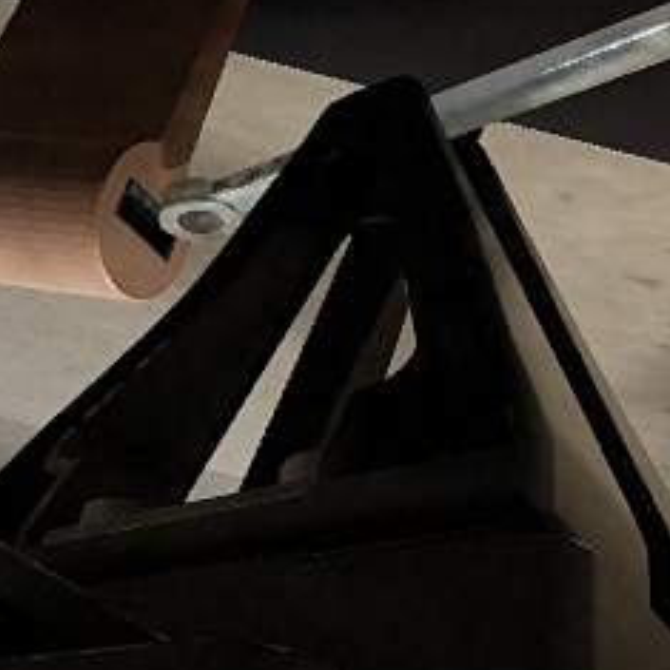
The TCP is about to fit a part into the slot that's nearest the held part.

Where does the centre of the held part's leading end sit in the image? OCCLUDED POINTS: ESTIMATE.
[170, 222]
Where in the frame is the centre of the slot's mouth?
[149, 220]
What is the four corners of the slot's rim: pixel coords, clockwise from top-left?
[133, 181], [177, 226], [165, 257], [119, 214]
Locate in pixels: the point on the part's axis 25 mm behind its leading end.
[302, 172]
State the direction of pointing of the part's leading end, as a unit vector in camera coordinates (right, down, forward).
[-0.83, 0.29, 0.48]
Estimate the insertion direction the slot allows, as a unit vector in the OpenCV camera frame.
[-0.90, -0.07, 0.43]
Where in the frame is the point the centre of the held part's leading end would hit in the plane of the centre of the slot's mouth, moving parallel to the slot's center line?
[149, 220]
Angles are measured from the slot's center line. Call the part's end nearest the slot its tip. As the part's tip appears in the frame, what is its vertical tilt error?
Tip tilted down
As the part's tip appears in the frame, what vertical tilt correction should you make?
Tip tilted up
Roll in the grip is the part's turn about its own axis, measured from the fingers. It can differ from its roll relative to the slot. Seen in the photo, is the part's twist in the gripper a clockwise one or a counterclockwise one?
It's a counterclockwise twist.
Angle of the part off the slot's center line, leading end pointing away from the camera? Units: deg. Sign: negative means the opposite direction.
6
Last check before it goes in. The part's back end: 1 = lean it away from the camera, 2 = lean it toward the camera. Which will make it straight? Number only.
1
